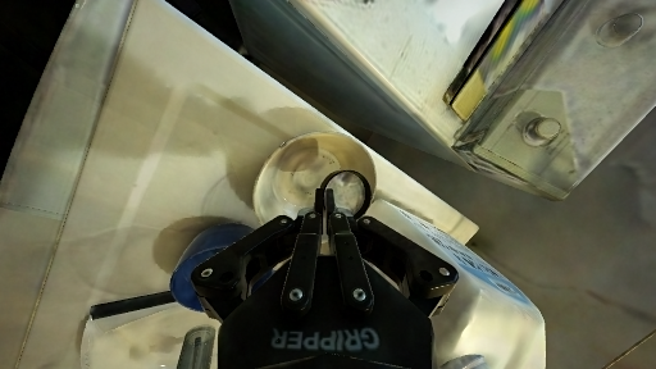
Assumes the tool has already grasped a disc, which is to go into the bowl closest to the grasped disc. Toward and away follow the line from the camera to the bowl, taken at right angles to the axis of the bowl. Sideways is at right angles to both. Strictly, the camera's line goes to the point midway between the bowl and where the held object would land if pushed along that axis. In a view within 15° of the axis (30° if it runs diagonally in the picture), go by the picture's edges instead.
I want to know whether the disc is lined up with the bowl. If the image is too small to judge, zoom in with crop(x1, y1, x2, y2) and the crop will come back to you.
crop(160, 40, 430, 310)
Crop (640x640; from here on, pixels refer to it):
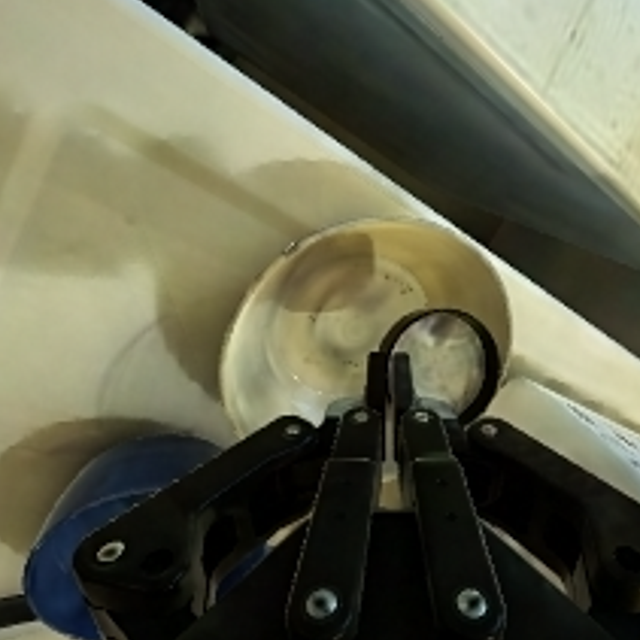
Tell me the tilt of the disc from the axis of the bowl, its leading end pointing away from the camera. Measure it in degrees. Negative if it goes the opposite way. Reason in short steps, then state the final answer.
Leading end at (431, 366)
10 mm back along its center line: (441, 371)
If it were straight, that would be at (441, 379)
The difference has a component of 5.5 px towards the camera
At about 1.97 px/mm, that's 5.5 / 1.97 = 2.8 mm
Its back end leans asin(2.8 / 10) = 16° that way, so its leading end points away from the camera
Answer: +16
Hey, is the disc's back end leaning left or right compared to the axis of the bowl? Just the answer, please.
Right
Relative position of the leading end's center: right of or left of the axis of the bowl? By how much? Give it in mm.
18.9 mm right
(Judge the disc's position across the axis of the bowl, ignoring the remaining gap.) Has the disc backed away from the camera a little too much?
No
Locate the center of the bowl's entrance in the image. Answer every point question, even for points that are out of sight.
(381, 369)
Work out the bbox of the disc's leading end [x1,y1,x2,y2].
[374, 307, 484, 425]
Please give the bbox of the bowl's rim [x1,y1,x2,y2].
[227, 222, 509, 483]
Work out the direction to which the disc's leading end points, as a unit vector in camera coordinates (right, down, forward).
[-0.32, -0.11, 0.94]
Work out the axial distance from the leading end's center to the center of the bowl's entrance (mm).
25.2
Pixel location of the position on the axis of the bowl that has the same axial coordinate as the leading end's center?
(398, 399)
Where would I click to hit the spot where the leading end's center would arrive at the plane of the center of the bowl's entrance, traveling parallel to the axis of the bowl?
(410, 340)
